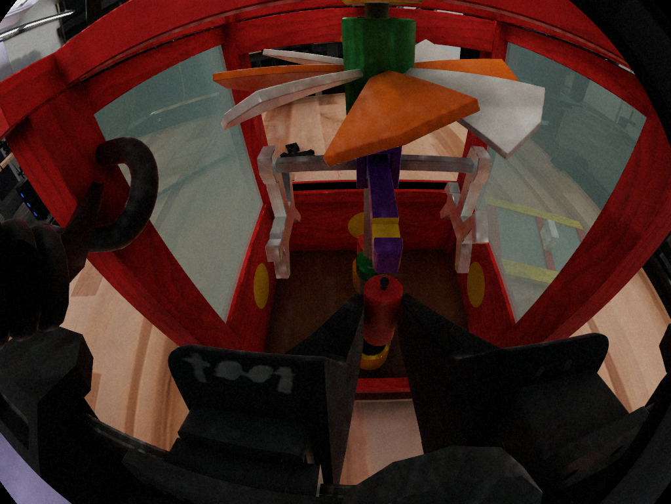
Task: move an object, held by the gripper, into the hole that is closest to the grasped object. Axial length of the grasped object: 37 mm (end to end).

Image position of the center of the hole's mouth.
(370, 341)
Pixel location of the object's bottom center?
(377, 332)
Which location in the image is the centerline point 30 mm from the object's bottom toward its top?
(383, 291)
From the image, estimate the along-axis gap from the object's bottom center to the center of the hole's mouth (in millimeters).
16.8 mm
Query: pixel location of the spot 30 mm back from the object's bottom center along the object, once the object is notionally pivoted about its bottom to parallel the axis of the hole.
(382, 298)
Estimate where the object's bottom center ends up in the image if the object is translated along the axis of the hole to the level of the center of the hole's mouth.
(375, 346)
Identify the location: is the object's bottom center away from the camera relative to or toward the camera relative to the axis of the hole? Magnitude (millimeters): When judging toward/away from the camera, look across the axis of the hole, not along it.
toward, 2.6 mm
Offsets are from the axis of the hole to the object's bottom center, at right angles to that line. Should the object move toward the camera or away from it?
away
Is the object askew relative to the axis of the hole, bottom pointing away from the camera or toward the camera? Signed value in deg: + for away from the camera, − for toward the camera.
-6
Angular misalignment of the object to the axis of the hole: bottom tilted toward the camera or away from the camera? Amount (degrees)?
toward, 6°
